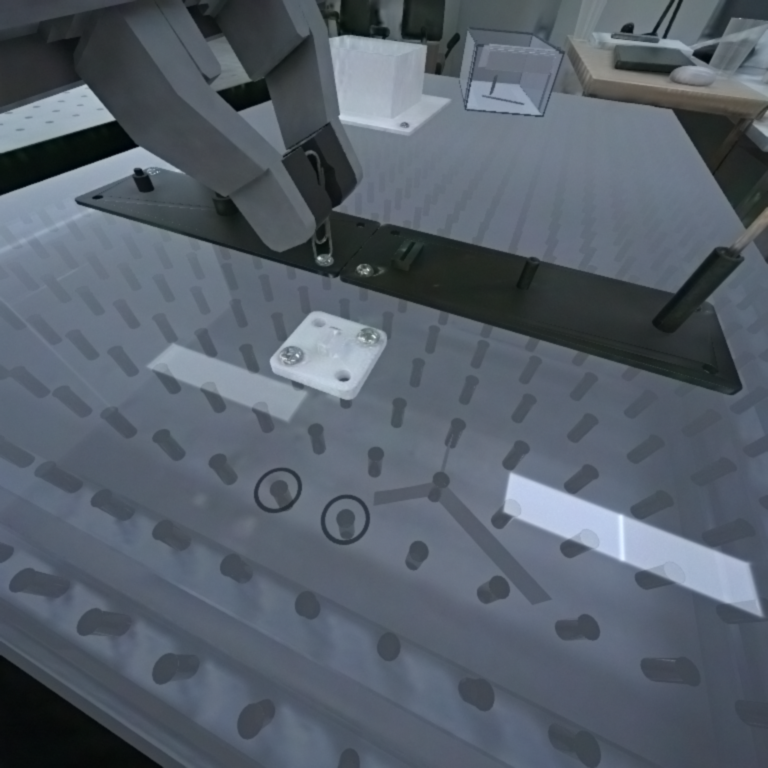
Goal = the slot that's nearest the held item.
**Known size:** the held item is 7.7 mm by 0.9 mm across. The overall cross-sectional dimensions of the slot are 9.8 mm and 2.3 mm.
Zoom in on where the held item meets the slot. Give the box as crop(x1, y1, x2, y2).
crop(230, 220, 410, 400)
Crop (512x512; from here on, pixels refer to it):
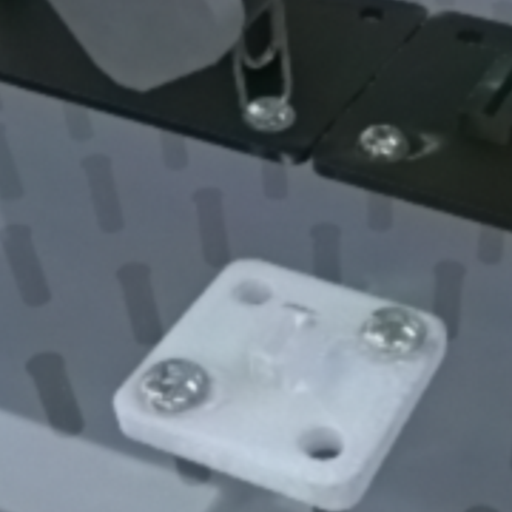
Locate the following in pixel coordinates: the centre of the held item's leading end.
[270, 121]
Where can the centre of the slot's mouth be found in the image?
[285, 331]
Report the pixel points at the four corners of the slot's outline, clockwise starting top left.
[293, 310], [307, 314], [277, 354], [263, 350]
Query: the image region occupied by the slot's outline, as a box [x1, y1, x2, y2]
[263, 310, 307, 354]
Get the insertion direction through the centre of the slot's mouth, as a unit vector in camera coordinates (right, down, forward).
[-0.05, 0.63, 0.78]
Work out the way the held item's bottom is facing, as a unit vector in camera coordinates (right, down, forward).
[-0.03, 0.56, 0.83]
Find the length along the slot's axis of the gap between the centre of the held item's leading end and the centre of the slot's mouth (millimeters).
34.8 mm
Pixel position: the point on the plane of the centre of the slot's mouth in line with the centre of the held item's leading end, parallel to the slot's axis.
[289, 330]
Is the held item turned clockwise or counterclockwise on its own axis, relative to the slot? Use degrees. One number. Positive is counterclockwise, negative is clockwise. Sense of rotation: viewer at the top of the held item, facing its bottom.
-21
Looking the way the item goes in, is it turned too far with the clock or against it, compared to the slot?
With it
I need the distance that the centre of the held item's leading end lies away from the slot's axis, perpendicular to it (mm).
0.6 mm
